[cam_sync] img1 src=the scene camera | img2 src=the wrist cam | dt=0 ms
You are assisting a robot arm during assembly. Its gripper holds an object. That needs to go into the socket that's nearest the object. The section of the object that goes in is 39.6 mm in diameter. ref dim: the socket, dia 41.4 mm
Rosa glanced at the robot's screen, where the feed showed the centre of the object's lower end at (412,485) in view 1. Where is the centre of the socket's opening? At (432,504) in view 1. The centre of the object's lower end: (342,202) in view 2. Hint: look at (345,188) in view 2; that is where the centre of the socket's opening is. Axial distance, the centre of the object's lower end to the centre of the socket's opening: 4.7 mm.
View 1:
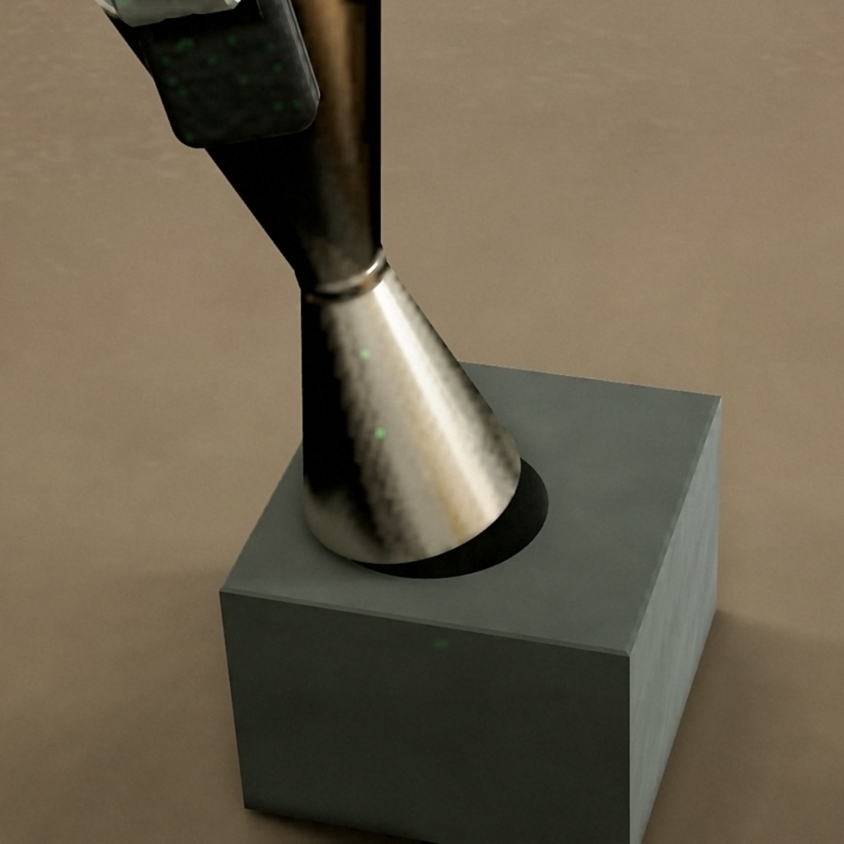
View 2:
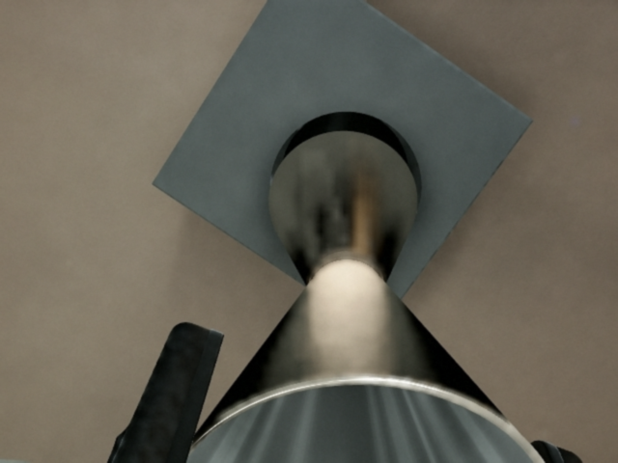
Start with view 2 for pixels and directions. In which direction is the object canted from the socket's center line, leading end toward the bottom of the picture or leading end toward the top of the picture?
Up

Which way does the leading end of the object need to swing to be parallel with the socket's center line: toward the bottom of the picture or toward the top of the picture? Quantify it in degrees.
Down, 12°

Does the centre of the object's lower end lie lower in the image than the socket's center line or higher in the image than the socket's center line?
Lower

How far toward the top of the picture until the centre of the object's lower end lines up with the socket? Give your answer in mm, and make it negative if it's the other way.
3.4

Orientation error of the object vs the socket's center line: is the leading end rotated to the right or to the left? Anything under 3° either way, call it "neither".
neither
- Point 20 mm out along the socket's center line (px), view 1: (427,414)
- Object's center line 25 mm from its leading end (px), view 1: (378,380)
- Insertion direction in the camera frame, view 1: [0.05, 0.81, 0.59]
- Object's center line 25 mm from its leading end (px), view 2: (344,239)
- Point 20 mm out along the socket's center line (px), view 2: (345,198)
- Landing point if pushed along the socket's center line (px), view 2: (342,200)
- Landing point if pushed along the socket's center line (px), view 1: (413,506)

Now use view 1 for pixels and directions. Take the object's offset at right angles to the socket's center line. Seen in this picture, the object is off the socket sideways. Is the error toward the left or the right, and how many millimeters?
Toward the left, 3.4 mm

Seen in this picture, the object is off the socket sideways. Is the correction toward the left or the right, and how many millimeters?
Toward the right, 3.4 mm

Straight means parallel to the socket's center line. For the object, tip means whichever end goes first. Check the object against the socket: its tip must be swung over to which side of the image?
Left
